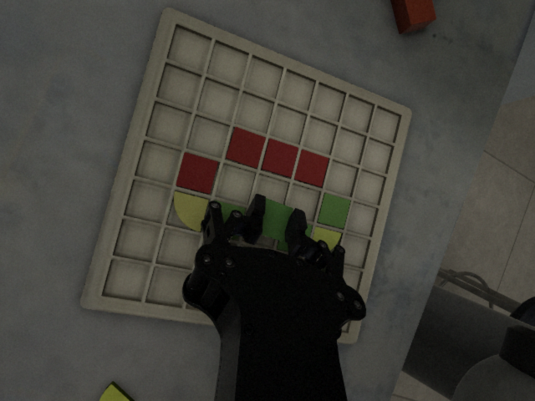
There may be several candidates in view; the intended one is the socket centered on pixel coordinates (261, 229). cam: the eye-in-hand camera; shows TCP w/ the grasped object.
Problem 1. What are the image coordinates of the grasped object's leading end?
(271, 219)
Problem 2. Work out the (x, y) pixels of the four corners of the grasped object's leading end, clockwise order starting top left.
(260, 196), (291, 208), (281, 241), (249, 230)
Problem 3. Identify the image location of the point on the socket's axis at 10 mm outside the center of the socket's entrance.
(264, 231)
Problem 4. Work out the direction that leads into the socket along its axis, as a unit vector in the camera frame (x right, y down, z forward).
[-0.24, -0.03, 0.97]
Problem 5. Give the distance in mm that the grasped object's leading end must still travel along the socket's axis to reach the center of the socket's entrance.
Hard to tell at this size: roughly 3 to 25 mm. A closer look would settle it.
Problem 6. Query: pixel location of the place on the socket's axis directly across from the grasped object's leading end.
(267, 233)
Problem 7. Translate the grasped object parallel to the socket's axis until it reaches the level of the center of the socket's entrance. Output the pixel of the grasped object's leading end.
(264, 216)
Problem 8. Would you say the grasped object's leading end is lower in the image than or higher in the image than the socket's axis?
higher
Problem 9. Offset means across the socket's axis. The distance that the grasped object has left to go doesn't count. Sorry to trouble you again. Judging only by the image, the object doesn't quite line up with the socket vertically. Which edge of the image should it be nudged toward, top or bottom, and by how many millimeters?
Bottom, 10.1 mm
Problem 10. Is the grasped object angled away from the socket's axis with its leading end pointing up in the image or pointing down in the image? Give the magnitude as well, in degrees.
Unclear from this view: somewhere between 4 deg up and 25 deg down. I'd look again from closer, or from another side.
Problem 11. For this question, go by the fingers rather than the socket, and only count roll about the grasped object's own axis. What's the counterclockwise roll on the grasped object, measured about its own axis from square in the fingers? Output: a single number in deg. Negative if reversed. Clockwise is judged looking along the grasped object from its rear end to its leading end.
0
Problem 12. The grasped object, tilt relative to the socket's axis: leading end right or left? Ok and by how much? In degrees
Can't tell exactly from this view: somewhere between 21 deg left and 7 deg right. A closer look or another angle would help.
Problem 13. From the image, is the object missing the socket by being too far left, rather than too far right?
No
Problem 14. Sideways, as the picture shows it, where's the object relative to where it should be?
Too far right
